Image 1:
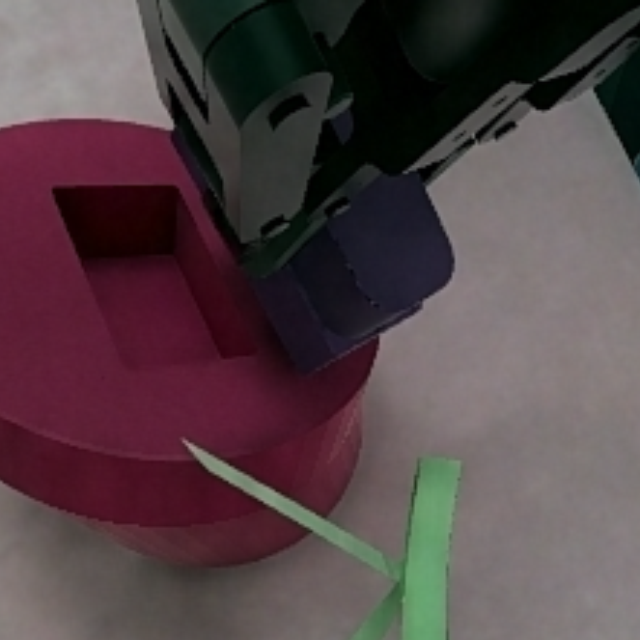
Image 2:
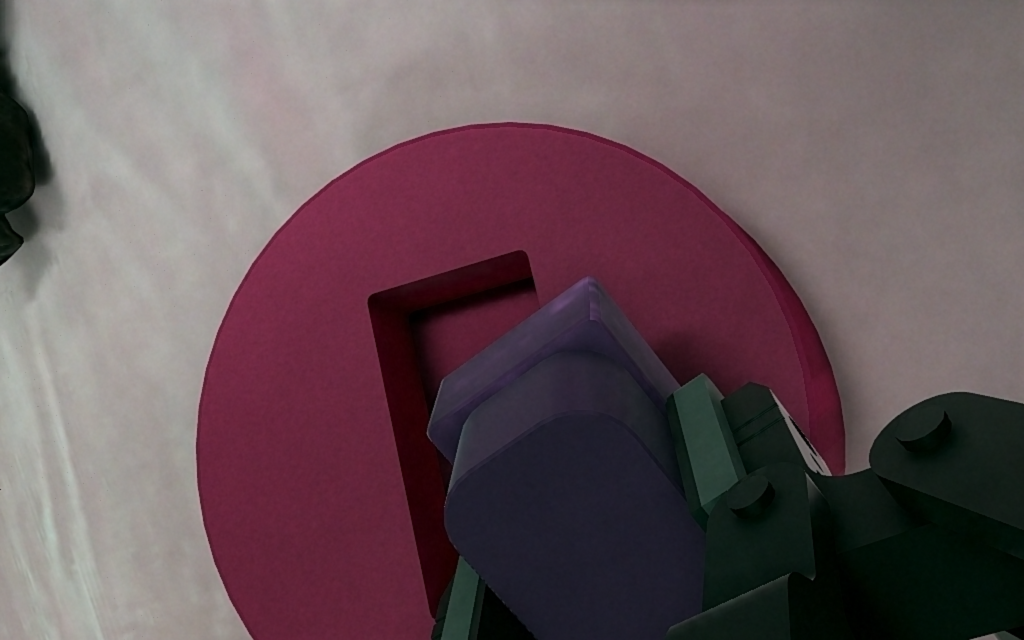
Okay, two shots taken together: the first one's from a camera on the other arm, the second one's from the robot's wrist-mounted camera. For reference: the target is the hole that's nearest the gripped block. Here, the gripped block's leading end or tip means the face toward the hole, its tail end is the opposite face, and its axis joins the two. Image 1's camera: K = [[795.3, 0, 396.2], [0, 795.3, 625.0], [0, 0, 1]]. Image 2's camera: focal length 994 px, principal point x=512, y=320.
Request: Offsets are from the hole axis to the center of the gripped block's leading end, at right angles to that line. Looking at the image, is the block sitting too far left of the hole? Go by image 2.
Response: No
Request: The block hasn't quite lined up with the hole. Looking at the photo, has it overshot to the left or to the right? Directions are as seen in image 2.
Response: It has overshot to the right.
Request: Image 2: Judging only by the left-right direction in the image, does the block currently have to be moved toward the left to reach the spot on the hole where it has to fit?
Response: Yes
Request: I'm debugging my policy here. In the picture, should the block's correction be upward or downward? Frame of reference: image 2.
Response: Upward
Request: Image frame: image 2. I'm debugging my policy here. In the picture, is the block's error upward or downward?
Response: Downward
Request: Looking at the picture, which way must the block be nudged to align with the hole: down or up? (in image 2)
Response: Up
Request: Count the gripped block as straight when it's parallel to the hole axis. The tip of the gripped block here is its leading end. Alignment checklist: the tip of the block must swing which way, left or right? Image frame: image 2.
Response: right
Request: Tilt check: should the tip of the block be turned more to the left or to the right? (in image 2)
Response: right
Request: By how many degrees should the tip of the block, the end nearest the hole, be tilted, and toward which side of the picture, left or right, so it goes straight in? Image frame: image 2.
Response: 10.3° to the right
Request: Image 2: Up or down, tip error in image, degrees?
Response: Up 28.4°
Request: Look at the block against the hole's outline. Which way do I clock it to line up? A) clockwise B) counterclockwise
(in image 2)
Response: A
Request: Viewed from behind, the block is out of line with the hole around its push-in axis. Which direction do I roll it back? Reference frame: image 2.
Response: Clockwise
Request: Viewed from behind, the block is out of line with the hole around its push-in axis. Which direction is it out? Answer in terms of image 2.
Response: Counterclockwise
